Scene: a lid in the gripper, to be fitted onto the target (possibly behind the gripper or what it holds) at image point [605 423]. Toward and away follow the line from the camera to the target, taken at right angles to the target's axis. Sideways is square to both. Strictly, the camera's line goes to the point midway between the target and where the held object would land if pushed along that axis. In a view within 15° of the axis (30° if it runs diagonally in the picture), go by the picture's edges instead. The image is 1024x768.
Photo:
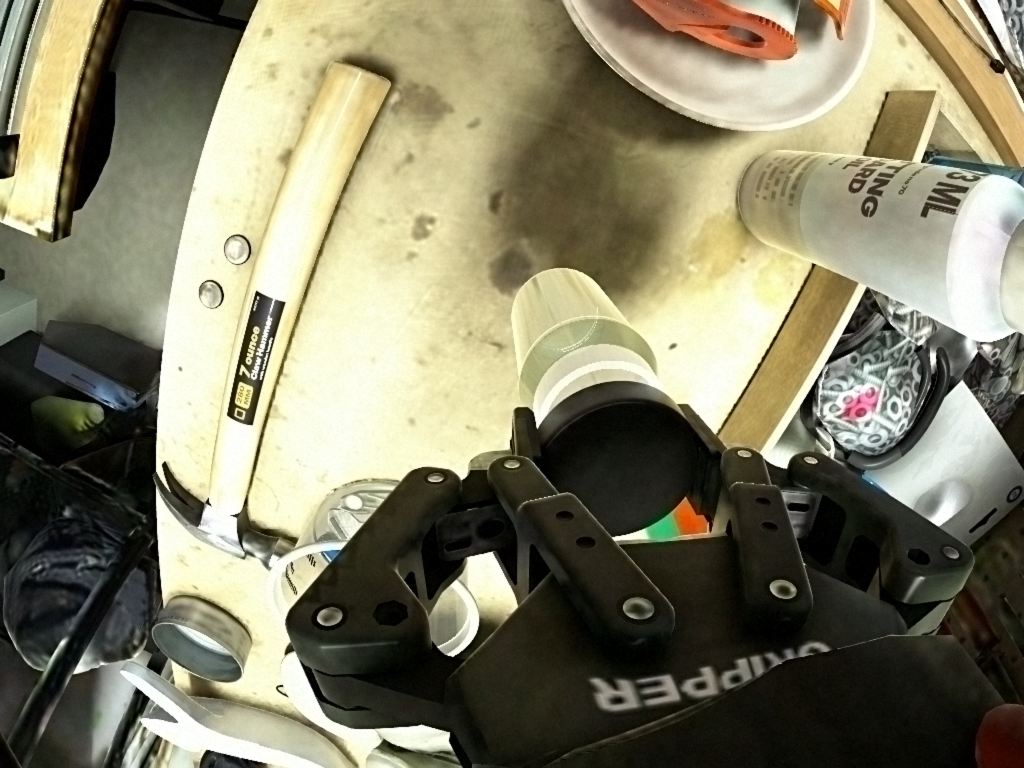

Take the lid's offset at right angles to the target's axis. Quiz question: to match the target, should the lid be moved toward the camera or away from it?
Toward it
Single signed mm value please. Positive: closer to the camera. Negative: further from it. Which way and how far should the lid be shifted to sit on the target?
10.7
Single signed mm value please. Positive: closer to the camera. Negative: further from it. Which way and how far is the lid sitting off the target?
-10.7
